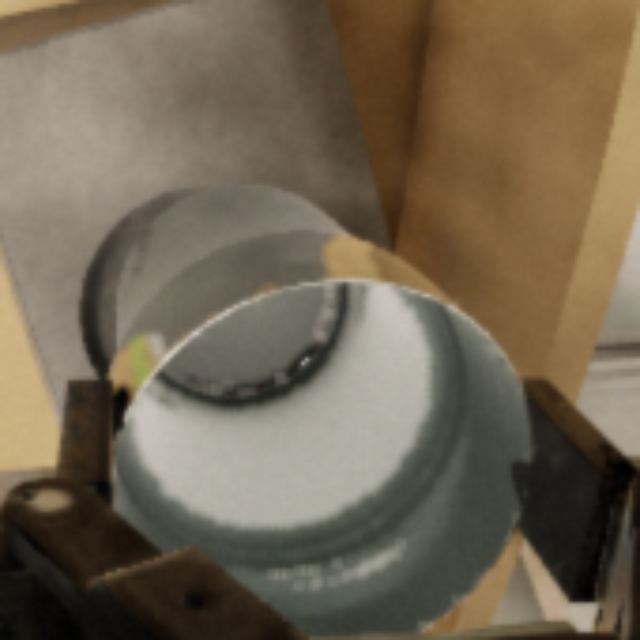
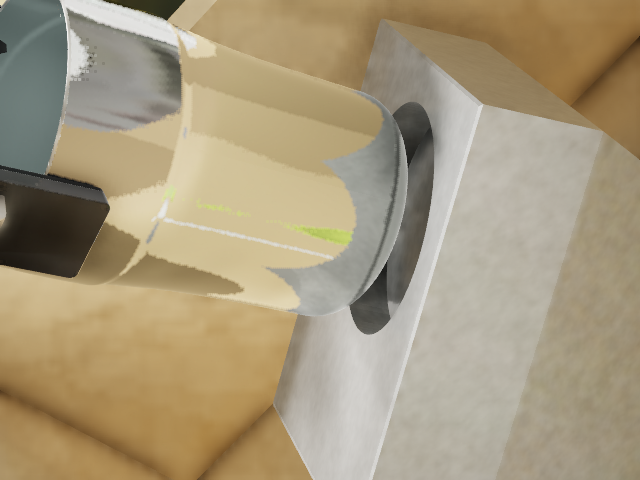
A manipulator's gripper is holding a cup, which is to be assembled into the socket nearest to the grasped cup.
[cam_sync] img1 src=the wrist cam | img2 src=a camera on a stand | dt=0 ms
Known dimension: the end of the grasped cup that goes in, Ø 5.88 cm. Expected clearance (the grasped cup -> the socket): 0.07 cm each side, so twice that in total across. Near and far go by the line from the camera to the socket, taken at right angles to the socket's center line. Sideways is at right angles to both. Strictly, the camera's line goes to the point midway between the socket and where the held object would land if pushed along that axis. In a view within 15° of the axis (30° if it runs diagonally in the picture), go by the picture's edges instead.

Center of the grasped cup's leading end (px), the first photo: [236, 297]
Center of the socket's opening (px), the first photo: [200, 309]
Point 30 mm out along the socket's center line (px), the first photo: [239, 332]
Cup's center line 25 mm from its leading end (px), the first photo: [253, 332]
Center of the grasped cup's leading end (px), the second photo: [355, 209]
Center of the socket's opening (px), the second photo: [388, 217]
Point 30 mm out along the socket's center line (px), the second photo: [276, 194]
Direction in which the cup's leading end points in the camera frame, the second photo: [0.85, 0.21, 0.49]
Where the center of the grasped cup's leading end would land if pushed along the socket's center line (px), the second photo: [379, 214]
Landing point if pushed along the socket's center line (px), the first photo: [228, 293]
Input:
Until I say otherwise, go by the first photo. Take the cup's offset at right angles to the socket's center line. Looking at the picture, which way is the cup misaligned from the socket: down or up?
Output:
Up
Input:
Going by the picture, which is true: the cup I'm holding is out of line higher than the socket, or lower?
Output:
higher
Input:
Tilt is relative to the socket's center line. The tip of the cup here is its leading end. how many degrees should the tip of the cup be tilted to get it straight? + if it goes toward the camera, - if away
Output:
+4.6°
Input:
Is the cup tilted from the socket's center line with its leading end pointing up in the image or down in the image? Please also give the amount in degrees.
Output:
12.2° up
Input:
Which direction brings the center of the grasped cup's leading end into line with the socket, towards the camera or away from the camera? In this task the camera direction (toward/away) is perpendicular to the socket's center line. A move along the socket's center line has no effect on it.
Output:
Towards
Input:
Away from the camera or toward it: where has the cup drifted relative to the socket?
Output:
Away from it
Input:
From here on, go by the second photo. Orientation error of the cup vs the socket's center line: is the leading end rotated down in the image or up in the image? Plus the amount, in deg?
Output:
2.2° down
